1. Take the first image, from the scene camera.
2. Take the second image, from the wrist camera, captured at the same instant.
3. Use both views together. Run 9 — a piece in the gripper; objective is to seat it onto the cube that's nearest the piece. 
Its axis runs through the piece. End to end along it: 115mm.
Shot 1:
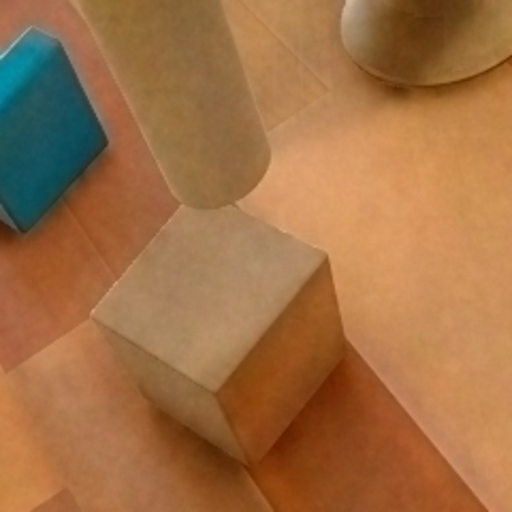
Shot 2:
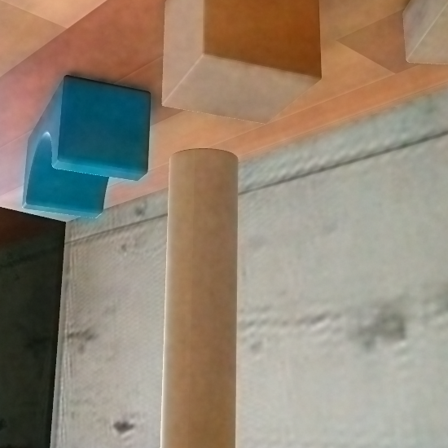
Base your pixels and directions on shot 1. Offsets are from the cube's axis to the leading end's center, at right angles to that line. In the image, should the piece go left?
Yes
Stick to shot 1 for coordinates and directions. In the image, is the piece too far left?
No
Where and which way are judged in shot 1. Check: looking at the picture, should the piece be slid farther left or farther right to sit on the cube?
Farther left
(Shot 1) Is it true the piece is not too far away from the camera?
No
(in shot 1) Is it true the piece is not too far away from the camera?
No
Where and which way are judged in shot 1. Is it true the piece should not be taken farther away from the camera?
Yes
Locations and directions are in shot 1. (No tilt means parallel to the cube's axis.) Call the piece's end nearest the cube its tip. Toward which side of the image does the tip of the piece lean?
Right
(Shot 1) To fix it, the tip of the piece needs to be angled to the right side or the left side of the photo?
It needs to be angled to the left side.
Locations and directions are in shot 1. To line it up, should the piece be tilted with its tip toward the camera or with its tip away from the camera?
Tilt it 2.3° with its tip away from the camera.
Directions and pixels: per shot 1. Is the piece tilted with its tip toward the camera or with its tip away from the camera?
It's tilted 2.3° with its tip toward the camera.
